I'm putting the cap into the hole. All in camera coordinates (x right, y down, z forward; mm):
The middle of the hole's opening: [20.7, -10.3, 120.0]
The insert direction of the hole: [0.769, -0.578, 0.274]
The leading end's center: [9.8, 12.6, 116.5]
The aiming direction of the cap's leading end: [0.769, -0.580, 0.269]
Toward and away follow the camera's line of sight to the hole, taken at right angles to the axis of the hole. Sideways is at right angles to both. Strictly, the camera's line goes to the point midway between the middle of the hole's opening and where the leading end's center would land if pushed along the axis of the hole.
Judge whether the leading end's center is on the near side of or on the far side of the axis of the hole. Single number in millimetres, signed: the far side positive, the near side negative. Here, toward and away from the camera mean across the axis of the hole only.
+3.9
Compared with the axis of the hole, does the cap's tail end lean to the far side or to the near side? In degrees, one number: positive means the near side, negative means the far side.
0
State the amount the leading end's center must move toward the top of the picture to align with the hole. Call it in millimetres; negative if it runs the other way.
+11.5
